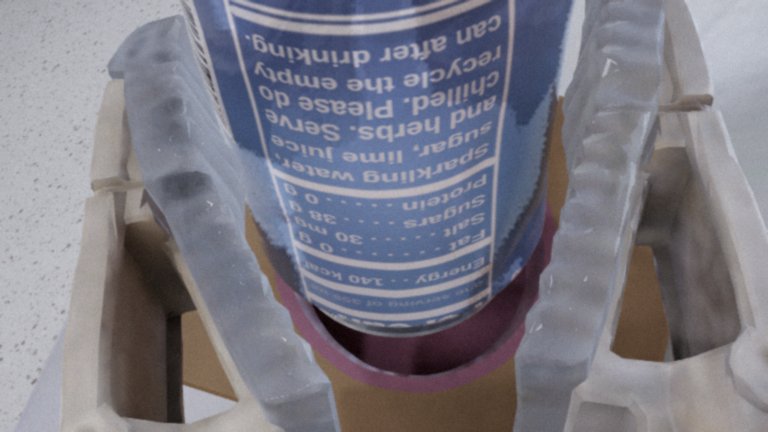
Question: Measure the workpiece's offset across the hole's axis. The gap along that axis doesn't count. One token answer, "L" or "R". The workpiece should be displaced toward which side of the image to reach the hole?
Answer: R
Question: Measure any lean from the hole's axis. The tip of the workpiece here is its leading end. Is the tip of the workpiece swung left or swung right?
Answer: It's swung right.
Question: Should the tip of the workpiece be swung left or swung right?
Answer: It should be swung left.
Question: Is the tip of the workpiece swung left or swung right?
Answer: It's swung right.
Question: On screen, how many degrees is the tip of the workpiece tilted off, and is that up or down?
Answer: 27°, down
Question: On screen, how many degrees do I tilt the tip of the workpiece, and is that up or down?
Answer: 27°, up
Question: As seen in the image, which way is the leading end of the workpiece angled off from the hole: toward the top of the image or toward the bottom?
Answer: bottom
